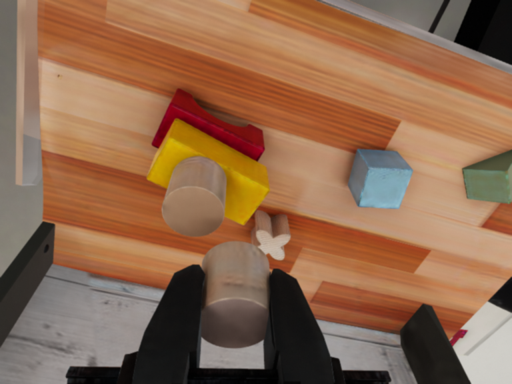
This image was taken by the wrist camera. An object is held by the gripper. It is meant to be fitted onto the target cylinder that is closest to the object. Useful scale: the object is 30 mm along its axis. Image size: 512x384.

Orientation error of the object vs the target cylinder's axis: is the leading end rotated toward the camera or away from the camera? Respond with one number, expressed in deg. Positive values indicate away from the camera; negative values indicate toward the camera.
-1
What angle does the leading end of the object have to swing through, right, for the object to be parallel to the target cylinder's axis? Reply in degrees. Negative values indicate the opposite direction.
0
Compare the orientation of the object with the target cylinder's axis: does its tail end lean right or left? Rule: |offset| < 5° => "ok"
ok
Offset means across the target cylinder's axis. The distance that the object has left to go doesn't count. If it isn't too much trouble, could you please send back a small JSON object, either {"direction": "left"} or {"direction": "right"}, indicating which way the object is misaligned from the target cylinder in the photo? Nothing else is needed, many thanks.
{"direction": "right"}
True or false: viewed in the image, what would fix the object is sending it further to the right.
False
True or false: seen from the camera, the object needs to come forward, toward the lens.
True
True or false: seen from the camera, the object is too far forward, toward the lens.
False
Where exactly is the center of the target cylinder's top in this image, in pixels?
(193, 213)
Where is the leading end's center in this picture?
(235, 265)
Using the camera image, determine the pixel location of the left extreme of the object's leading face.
(201, 263)
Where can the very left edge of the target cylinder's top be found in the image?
(161, 210)
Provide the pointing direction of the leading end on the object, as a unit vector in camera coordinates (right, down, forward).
[-0.03, -0.55, 0.84]
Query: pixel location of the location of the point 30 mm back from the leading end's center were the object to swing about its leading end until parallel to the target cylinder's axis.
(234, 323)
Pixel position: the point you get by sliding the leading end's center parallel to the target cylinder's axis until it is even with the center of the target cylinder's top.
(235, 236)
